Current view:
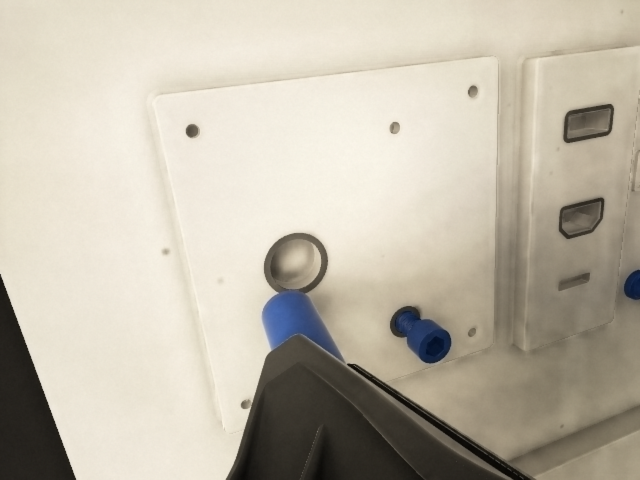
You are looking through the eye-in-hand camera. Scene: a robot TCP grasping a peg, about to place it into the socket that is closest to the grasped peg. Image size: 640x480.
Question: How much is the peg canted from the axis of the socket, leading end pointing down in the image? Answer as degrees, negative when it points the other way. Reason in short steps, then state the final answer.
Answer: Leading end at (288, 313)
10 mm back along its center line: (295, 332)
If it were straight, that would be at (298, 329)
The difference has a component of 2.5 px down in the image
At about 3.28 px/mm, that's 2.5 / 3.28 = 0.8 mm
Its tail end leans asin(0.8 / 10) = 5° that way, so its leading end points up in the image
=> -5
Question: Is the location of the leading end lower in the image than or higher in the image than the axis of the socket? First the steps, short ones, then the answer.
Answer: Leading end at (288, 313), socket at (296, 265)
Gap along the axis ≈ 13.8 mm
Pushed straight in, it lands at (275, 295)
Its miss has a component of 27.5 px down in the image
Scale that way ≈ 2.92 px/mm
Offset = 27.5 / 2.92 = 9.4 mm
=> Lower
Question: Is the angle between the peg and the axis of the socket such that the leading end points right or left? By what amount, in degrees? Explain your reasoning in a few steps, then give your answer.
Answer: Leading end at (288, 313)
10 mm back along its center line: (295, 332)
If it were straight, that would be at (298, 329)
The difference has a component of 2.4 px left
At about 3.55 px/mm, that's 2.4 / 3.55 = 0.7 mm
Its tail end leans asin(0.7 / 10) = 4° that way, so its leading end points right
=> 4° right
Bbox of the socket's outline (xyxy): [270, 239, 321, 290]
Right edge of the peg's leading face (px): (314, 310)
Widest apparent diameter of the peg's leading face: 55 px
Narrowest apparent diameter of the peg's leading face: 46 px
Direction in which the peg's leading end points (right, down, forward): [-0.28, -0.36, 0.89]
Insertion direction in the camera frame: [-0.34, -0.28, 0.90]
